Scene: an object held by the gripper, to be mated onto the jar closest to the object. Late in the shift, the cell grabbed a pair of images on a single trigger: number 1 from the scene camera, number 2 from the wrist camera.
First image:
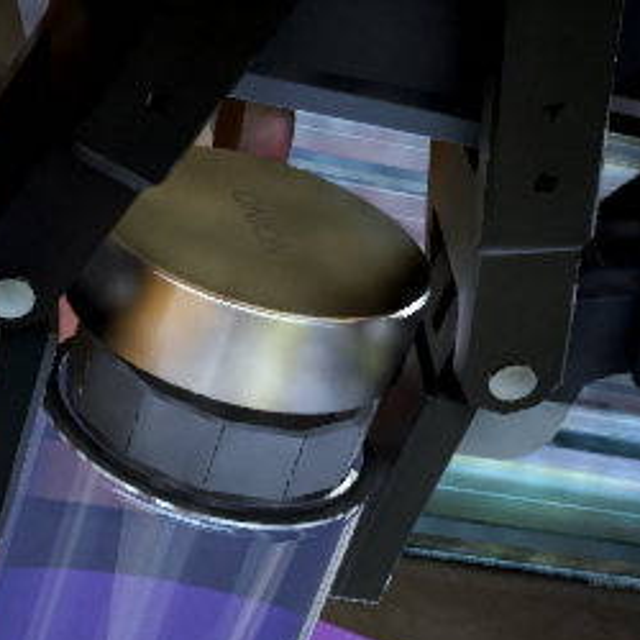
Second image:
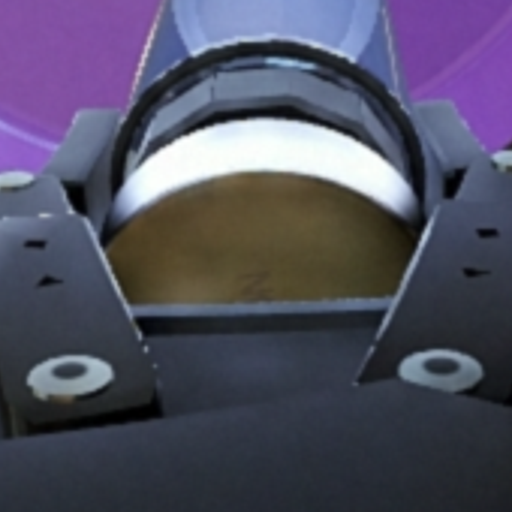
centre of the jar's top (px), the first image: (233, 347)
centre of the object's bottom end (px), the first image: (232, 314)
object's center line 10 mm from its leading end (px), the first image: (254, 243)
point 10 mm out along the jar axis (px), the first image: (257, 276)
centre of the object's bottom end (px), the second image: (265, 269)
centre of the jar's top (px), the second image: (265, 227)
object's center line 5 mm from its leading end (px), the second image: (265, 290)
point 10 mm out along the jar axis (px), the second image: (263, 269)
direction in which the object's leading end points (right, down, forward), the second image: [0.06, -0.33, 0.94]
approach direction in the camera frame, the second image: [0.08, -0.33, 0.94]
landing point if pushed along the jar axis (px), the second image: (265, 263)
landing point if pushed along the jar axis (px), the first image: (228, 324)
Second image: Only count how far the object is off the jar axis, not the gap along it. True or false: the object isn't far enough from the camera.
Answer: False
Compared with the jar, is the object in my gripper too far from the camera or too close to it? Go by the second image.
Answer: It's too far from the camera.
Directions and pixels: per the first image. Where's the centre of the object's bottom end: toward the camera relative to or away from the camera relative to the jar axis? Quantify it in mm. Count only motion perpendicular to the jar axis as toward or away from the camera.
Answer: away, 5.3 mm
